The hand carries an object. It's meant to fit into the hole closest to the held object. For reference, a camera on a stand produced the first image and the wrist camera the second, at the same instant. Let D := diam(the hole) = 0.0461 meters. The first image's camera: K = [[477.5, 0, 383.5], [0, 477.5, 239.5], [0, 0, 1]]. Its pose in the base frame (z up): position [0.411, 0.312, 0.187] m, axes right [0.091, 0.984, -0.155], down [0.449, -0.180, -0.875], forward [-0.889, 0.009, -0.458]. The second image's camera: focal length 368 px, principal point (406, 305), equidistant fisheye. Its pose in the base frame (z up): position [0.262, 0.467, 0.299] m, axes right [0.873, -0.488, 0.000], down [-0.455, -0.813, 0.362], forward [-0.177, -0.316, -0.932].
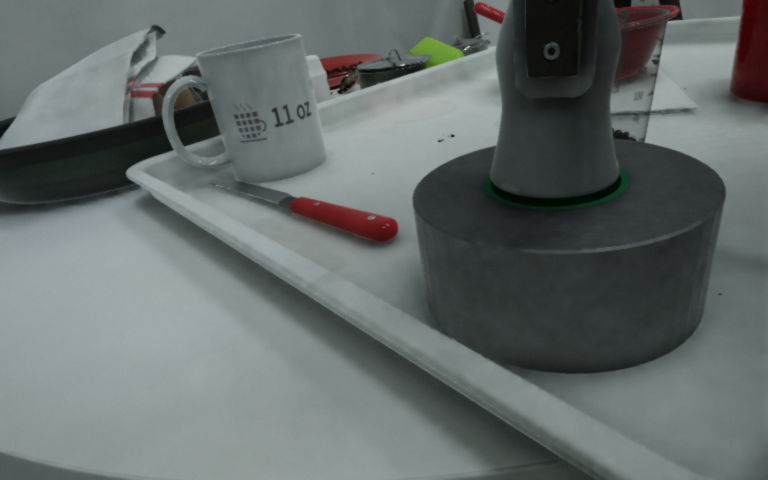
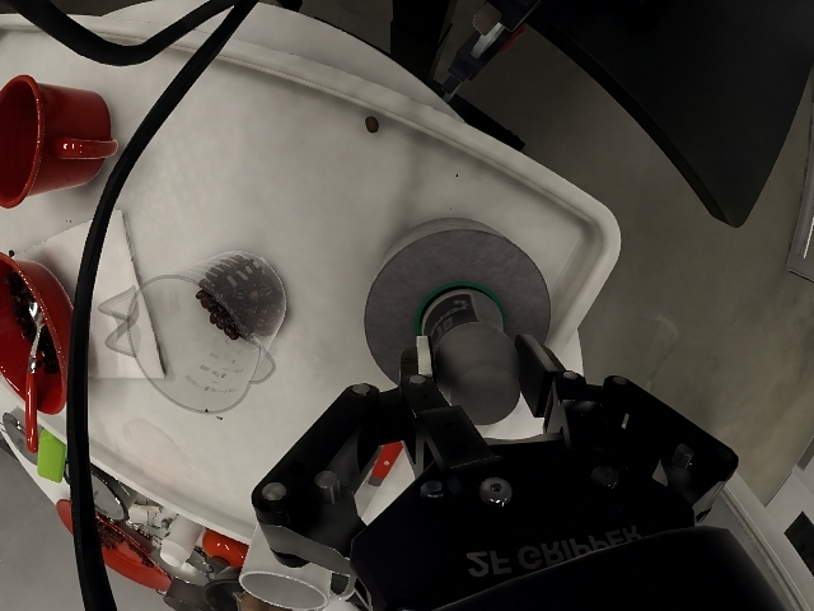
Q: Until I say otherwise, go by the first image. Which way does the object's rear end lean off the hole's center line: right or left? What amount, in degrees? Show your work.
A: Leading end at (552, 173)
20 mm back along its center line: (553, 120)
If it were straight, that would be at (552, 120)
The difference has a component of 1.3 px right
At about 3.01 px/mm, that's 1.3 / 3.01 = 0.4 mm
Its rear end leans asin(0.4 / 20) = 1° that way, so its leading end points left
Answer: right, 1 degree
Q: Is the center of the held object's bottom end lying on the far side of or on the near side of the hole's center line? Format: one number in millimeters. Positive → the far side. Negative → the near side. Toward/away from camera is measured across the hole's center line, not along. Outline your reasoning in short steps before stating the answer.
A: The first image: leading end at (552, 173), hole at (553, 180)
The second image: leading end at (462, 328), hole at (460, 325)
Let g be the gap along the axis, d the offset away from the first image's camera, and s the offset to the right in the first image
s ≈ -0.5 mm
In the first image it looks 2.4 mm out along the axis: 0.93 g + 0.38 d = 2.4
In the second image it looks 0.6 mm across the axis (right is positive): -0.97 d + 0.22 s = 0.6
Solving: g = 2.9 mm, d = -0.7 mm
Answer: -0.7
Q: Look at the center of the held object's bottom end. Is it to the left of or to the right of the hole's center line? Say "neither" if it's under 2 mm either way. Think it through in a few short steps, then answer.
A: Leading end at (552, 173), hole at (553, 180)
Gap along the axis ≈ 2.9 mm
Pushed straight in, it lands at (551, 181)
Its miss has a component of 1.3 px left
Scale that way ≈ 2.83 px/mm
Offset = 1.3 / 2.83 = 0.5 mm
Answer: neither
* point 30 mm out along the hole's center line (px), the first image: (553, 99)
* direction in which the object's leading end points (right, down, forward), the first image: [0.14, 0.87, 0.47]
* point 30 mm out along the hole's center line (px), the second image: (468, 350)
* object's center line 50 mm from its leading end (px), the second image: (478, 374)
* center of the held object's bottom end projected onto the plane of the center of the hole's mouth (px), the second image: (461, 325)
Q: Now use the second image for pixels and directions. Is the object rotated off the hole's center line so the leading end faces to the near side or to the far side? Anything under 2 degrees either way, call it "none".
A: none
